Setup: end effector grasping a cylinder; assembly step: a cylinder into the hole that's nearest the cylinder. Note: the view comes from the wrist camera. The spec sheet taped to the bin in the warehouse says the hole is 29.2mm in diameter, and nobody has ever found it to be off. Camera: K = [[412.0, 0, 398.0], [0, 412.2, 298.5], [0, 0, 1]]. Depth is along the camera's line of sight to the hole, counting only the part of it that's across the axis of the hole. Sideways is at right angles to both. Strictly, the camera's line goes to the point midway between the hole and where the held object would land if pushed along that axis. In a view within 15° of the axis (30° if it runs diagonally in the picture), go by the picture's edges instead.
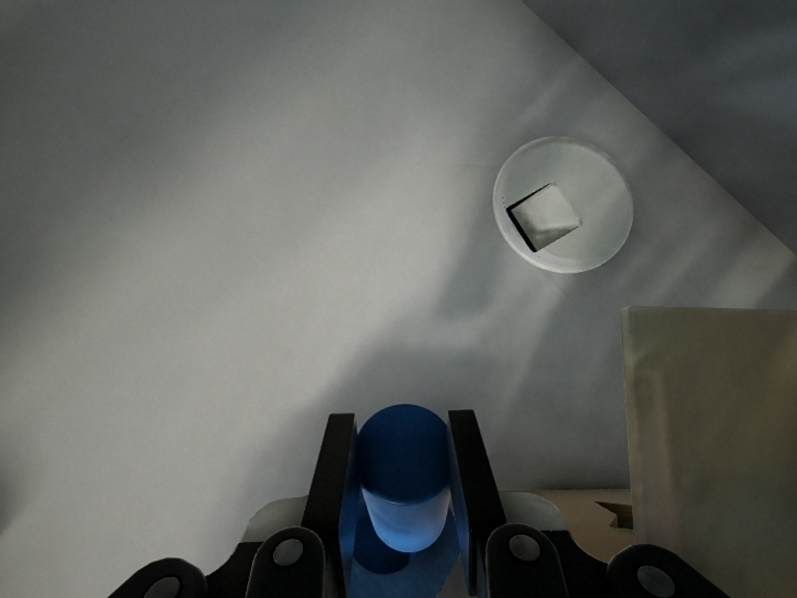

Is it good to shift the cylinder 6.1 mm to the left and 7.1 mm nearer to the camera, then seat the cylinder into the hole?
No. Tilt the cylinder's rear end 7° to the right and 4° further from the camera, pivoting on its leading end. Then make that move, and slide it straight in.
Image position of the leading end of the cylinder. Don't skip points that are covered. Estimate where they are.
[408, 509]
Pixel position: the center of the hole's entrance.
[384, 529]
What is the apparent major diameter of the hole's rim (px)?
84
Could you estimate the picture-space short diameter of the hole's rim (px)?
75
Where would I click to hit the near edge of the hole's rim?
[368, 570]
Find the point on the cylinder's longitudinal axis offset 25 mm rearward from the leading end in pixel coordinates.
[407, 488]
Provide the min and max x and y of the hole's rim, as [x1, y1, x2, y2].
[346, 490, 420, 574]
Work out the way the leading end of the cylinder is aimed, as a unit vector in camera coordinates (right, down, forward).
[0.04, 0.67, 0.74]
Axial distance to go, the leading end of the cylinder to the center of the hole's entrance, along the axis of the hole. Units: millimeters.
Hard to tell when looking along the axis: roughly 4 to 23 mm. A look from the side would settle it.
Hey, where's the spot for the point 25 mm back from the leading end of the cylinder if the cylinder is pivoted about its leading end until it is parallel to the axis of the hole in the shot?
[417, 487]
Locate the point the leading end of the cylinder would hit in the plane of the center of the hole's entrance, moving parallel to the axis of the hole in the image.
[405, 518]
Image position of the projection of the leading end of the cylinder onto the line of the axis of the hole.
[386, 521]
